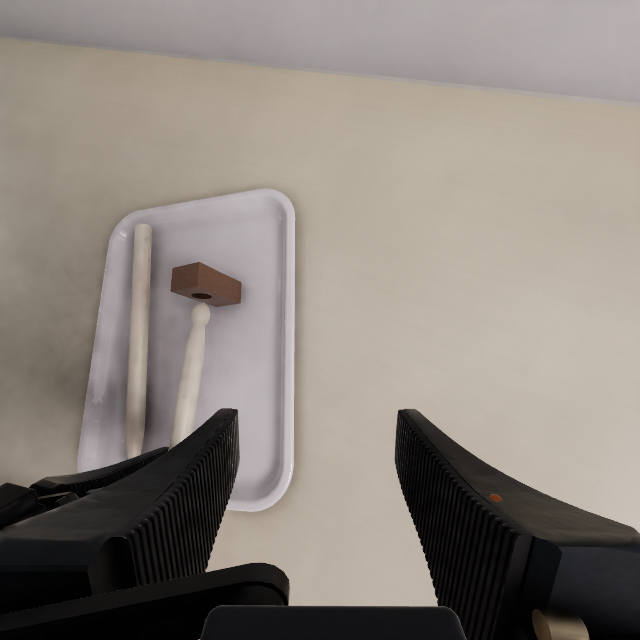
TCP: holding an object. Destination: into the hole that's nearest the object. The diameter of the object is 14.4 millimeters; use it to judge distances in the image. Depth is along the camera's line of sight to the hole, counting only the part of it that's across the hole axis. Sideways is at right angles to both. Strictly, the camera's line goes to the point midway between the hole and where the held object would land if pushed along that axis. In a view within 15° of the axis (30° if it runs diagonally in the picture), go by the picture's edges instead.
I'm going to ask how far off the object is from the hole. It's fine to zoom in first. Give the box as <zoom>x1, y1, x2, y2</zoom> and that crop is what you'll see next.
<zoom>140, 280, 240, 380</zoom>
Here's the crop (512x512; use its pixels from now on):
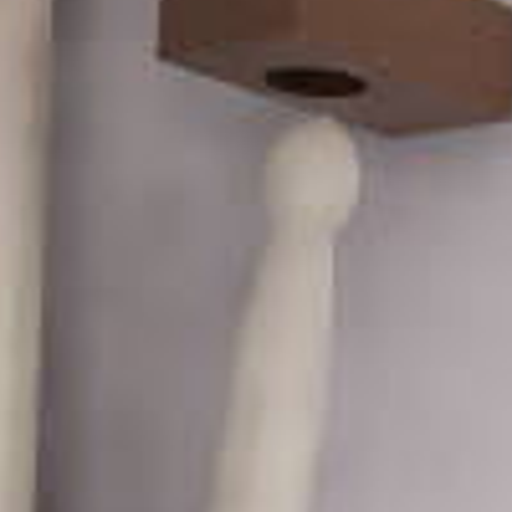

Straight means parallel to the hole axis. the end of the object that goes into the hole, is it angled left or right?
right

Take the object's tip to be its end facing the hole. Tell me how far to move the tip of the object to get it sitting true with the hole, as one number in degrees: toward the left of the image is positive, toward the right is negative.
4°

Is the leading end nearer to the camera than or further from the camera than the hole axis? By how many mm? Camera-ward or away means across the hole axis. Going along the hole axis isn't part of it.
Can't tell exactly from this view: probably between 13.0 mm nearer and 1.0 mm nearer. I'd look again from closer, or from another side.

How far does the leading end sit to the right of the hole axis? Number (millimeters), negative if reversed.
0.8

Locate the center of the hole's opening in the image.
[315, 82]

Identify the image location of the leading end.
[318, 117]

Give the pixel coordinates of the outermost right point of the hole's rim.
[367, 87]

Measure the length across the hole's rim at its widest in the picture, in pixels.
106 px

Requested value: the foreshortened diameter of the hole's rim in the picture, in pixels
28 px

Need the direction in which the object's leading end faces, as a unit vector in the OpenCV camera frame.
[0.07, -0.97, 0.22]

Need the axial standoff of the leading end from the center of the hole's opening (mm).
6.6 mm

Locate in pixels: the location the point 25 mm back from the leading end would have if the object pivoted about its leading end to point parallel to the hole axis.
[306, 279]

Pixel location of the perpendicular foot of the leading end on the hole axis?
[312, 124]

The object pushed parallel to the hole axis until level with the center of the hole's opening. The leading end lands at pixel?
[321, 75]

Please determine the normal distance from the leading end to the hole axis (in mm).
4.3 mm
